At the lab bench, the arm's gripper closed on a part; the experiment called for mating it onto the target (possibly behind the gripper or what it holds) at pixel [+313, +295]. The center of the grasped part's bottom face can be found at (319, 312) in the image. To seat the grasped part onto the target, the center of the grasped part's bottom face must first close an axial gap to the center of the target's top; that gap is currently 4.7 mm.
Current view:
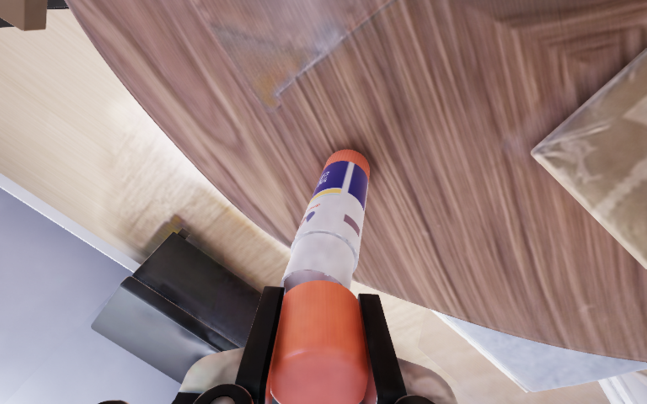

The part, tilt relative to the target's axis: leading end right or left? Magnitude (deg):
Left, 10 degrees
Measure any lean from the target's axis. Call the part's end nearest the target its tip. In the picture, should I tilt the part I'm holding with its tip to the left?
No
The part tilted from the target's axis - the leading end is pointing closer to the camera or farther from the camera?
Farther
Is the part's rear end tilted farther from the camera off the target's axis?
No
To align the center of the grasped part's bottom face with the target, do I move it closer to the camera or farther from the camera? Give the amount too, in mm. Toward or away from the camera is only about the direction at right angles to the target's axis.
Closer, 1.7 mm
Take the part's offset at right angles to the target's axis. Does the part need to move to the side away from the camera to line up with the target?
No
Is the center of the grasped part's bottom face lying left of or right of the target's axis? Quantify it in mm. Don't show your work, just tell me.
Right, 3.4 mm
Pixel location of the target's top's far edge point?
(308, 317)
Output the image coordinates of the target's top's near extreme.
(319, 270)
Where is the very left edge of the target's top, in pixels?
(279, 286)
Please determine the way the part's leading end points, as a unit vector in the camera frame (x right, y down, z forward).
[-0.01, -0.42, 0.91]
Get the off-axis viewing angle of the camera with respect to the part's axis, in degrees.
45 degrees
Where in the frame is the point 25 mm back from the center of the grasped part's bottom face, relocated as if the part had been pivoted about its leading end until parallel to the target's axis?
(300, 390)
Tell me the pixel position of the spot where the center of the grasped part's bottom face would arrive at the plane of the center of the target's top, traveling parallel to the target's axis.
(322, 301)
